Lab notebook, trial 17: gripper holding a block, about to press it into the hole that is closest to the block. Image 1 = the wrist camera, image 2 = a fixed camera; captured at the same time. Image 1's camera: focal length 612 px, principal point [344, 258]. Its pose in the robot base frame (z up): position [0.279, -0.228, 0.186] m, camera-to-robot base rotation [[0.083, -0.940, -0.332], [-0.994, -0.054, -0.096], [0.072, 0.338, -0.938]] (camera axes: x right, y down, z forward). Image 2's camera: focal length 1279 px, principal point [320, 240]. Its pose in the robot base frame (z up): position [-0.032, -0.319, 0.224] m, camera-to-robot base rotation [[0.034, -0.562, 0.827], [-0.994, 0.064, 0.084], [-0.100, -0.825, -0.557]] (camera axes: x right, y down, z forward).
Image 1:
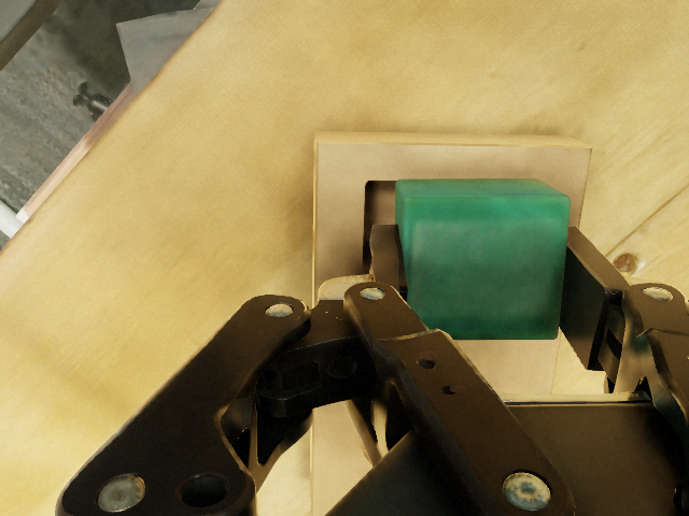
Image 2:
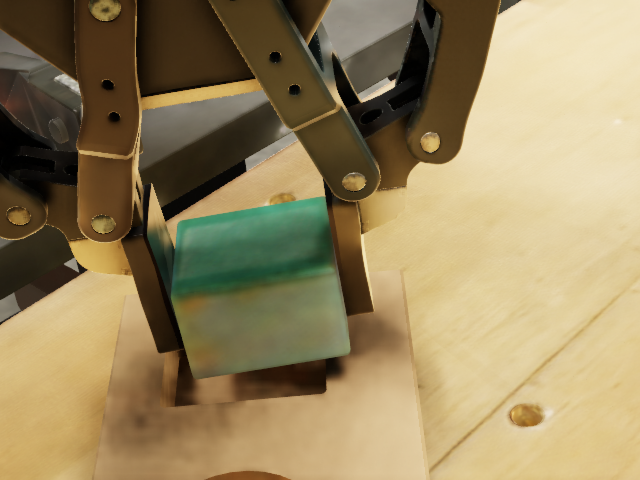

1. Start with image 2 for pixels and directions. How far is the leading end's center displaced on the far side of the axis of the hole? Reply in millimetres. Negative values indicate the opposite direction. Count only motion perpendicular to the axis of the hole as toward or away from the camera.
2
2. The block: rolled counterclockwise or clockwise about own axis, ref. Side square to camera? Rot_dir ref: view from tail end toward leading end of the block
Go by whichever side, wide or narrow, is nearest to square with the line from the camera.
Clockwise
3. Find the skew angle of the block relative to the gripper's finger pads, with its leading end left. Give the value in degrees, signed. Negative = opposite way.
0
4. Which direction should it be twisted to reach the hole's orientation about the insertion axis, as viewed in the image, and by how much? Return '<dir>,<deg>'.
clockwise,2
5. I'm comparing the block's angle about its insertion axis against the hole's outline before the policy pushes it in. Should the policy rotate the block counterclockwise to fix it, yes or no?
No.
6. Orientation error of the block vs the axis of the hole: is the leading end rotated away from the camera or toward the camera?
Toward
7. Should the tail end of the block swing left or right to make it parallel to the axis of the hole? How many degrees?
Right, 3°
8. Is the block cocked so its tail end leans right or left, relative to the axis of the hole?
Left
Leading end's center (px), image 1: [463, 243]
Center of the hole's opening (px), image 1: [433, 247]
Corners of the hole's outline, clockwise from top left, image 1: [365, 180], [511, 182], [496, 308], [360, 308]
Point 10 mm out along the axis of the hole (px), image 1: [441, 258]
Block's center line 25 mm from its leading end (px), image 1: [483, 269]
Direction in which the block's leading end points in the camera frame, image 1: [-0.01, -0.28, 0.96]
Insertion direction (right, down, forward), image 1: [-0.07, -0.34, 0.94]
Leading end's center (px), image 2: [271, 327]
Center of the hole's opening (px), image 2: [244, 350]
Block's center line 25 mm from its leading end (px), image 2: [252, 245]
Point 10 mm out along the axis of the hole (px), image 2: [239, 320]
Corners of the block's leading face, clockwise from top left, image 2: [198, 300], [342, 276], [351, 356], [192, 382]
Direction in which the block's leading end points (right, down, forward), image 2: [0.17, 0.85, 0.50]
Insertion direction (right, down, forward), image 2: [0.10, 0.82, 0.56]
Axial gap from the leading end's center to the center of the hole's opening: 5 mm
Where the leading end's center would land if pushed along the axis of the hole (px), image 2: [273, 341]
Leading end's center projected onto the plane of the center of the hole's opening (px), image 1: [459, 238]
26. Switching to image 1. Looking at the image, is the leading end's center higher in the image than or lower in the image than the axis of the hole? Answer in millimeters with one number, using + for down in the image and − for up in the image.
-3
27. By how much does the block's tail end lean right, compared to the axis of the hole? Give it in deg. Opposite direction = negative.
-4
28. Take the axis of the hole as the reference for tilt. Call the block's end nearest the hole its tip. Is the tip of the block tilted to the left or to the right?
The tip is tilted to the right.
